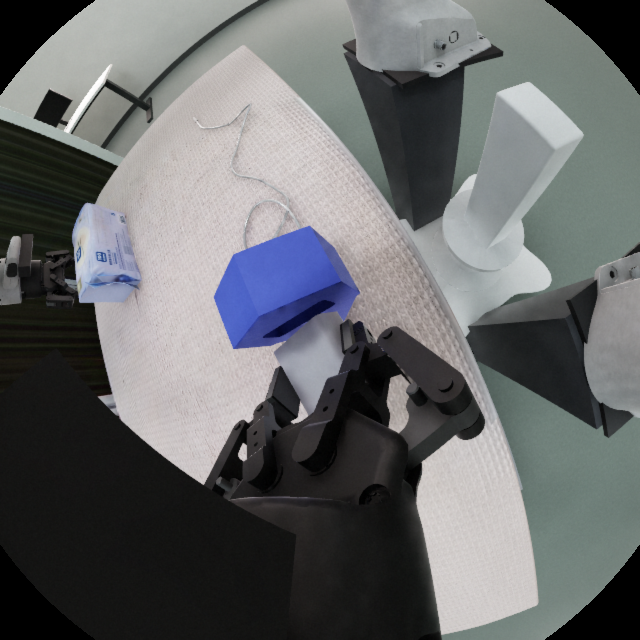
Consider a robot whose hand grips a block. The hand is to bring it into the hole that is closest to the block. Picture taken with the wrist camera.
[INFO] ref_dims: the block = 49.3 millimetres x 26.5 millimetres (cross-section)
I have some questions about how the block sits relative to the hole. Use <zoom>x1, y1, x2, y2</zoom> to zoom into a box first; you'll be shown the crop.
<zoom>210, 280, 340, 410</zoom>
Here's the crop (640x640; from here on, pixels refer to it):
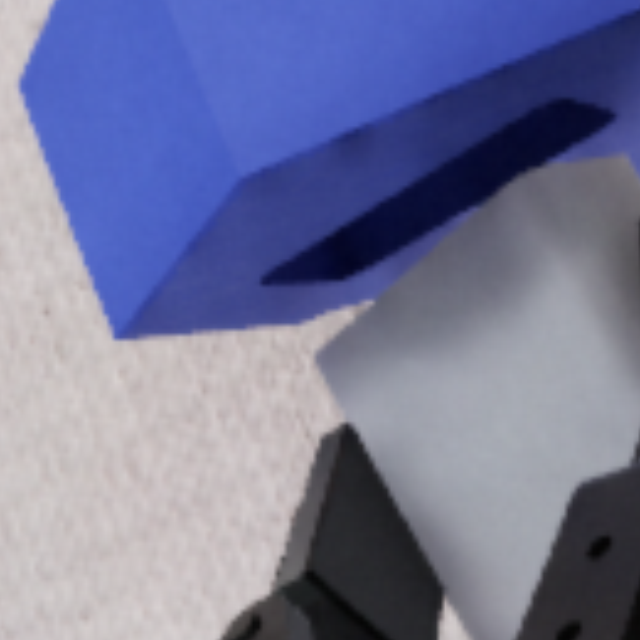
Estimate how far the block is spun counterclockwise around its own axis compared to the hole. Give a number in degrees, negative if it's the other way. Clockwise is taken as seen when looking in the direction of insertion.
16.0
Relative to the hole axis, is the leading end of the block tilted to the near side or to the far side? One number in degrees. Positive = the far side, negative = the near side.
3.3
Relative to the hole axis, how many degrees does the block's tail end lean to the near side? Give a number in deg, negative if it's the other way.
3.3
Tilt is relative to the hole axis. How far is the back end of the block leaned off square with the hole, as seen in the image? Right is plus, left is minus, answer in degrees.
4.1°
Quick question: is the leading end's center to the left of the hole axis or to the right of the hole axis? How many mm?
0.4 mm left
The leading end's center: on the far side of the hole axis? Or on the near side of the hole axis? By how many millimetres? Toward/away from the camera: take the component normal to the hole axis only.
Unclear from this view: somewhere between 1.0 mm to the far side and 14.0 mm to the far side. I'd look again from closer, or from another side.
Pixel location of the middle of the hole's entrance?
[439, 198]
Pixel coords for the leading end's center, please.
[466, 261]
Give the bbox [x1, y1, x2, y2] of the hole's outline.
[246, 94, 625, 285]
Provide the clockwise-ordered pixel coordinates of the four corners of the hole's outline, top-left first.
[246, 285], [557, 94], [625, 115], [346, 281]
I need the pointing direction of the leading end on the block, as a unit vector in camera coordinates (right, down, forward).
[-0.50, -0.83, 0.25]
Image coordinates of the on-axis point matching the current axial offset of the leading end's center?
[466, 255]
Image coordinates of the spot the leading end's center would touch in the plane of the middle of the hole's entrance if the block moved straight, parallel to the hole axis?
[439, 205]
